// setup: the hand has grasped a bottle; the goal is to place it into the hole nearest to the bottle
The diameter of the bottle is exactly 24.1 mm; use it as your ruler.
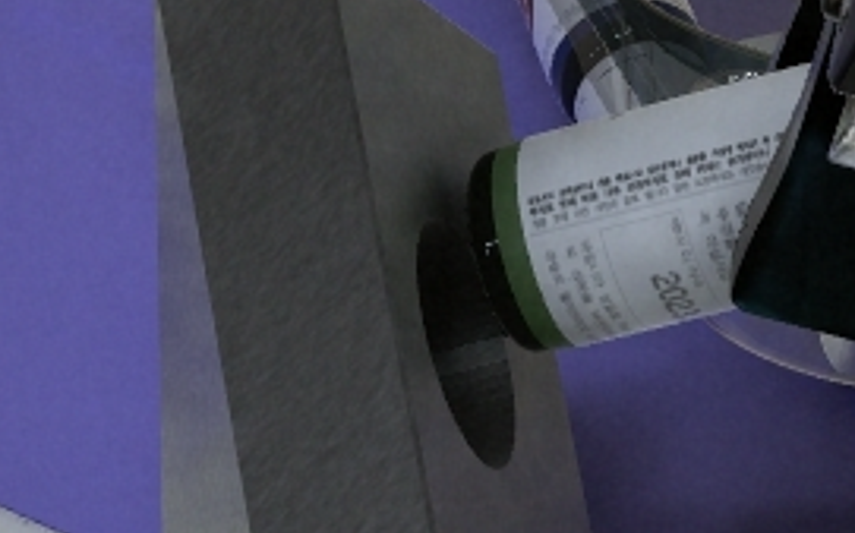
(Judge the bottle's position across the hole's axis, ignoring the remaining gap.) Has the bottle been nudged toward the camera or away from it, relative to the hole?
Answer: Away from it
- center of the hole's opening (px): (467, 342)
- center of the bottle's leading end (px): (498, 255)
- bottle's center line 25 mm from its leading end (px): (710, 202)
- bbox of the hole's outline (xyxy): [416, 217, 515, 469]
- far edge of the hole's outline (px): (501, 332)
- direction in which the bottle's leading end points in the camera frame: [-0.92, 0.24, 0.31]
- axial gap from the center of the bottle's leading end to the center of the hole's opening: 1.9 mm
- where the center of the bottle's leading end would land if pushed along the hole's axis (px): (482, 260)
